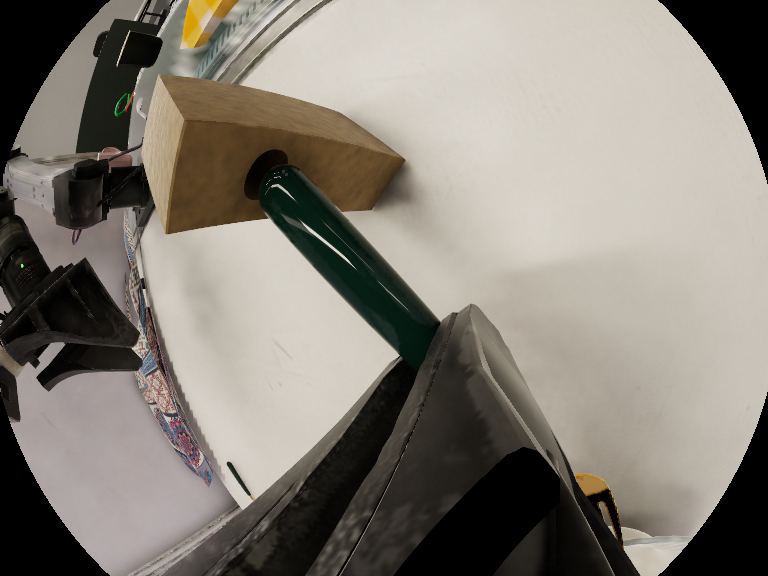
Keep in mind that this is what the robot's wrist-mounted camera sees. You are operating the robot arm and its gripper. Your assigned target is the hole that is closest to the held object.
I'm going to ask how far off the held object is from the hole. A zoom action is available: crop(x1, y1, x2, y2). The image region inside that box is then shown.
crop(190, 130, 440, 380)
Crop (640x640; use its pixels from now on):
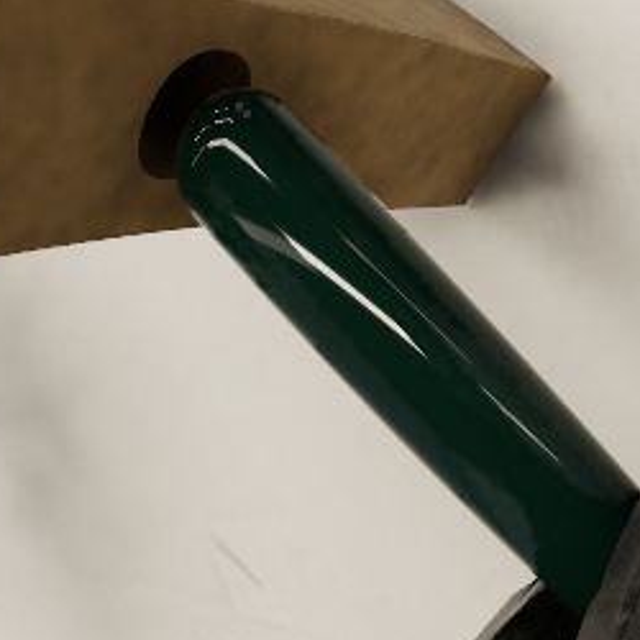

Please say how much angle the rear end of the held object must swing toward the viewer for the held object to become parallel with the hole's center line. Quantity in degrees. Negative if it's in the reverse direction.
11

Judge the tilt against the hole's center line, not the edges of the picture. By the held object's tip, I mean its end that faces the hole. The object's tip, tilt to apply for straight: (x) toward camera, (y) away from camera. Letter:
y

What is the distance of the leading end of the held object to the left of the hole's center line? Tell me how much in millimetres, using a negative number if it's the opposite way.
-0.4

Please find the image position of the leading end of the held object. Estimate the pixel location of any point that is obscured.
(202, 120)

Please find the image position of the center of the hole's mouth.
(194, 117)

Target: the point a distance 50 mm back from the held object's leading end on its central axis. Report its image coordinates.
(557, 502)

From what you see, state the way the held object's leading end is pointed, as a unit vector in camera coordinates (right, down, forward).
[-0.68, -0.73, 0.01]

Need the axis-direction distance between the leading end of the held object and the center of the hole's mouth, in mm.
1.7 mm

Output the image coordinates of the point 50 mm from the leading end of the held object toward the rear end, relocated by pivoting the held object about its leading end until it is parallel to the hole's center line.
(558, 512)

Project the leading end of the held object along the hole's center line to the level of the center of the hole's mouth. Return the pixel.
(194, 111)

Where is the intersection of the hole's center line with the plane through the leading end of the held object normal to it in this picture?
(202, 125)
